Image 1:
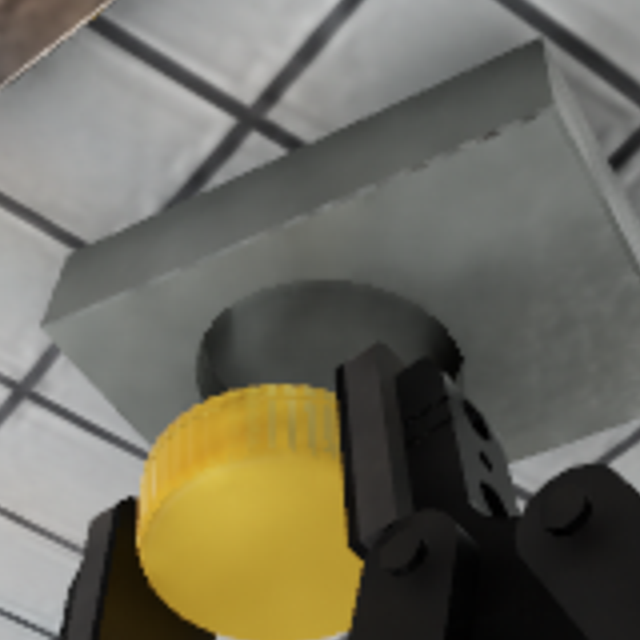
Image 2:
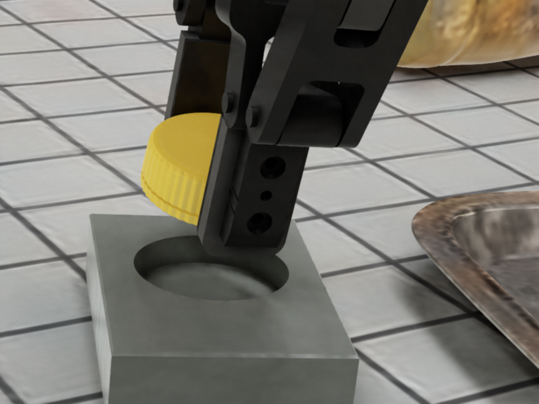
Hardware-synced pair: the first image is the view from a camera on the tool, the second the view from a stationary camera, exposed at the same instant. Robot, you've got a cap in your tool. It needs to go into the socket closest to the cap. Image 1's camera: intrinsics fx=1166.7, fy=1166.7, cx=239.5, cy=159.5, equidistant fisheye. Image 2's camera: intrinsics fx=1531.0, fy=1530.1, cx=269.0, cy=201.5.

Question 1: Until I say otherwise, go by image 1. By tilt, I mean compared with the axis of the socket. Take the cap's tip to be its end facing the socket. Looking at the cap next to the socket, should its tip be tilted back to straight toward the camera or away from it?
Its tip should be tilted back toward the camera.
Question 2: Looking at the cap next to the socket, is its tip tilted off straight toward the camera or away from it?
Its tip is tilted off away from the camera.
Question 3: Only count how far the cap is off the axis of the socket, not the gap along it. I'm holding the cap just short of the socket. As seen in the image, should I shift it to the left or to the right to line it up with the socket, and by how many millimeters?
To the right, 5.5 mm
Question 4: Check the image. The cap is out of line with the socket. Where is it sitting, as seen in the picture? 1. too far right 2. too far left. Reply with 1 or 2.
2
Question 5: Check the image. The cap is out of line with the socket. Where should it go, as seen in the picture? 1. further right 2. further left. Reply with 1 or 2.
1
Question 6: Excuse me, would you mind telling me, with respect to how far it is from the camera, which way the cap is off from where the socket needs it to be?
Too far from the camera
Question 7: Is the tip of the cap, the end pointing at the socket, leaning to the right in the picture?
No
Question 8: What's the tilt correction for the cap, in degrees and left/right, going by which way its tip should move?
6° right
